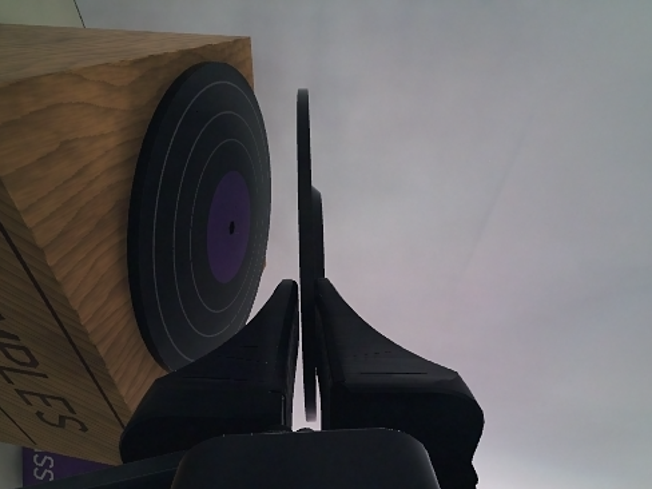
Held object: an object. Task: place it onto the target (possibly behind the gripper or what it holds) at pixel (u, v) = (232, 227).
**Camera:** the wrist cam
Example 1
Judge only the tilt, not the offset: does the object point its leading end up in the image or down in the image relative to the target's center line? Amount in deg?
8° down
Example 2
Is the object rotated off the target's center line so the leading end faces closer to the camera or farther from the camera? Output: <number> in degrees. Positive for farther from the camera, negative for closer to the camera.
-8
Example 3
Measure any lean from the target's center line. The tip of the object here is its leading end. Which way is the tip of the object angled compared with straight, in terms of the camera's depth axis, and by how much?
Toward the camera, 8°
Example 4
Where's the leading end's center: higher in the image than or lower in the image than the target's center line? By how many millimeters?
9.7 mm lower
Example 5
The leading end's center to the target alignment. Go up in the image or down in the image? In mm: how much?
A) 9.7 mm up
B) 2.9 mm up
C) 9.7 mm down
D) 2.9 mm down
A
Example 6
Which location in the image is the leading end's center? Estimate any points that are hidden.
[303, 255]
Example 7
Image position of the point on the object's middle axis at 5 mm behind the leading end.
[313, 255]
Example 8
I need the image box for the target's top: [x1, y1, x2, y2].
[138, 62, 271, 379]
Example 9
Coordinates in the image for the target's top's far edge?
[268, 235]
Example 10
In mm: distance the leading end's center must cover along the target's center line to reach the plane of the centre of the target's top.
39.5 mm
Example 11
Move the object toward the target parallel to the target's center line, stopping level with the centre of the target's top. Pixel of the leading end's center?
[228, 246]
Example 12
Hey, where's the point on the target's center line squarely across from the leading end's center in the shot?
[306, 236]
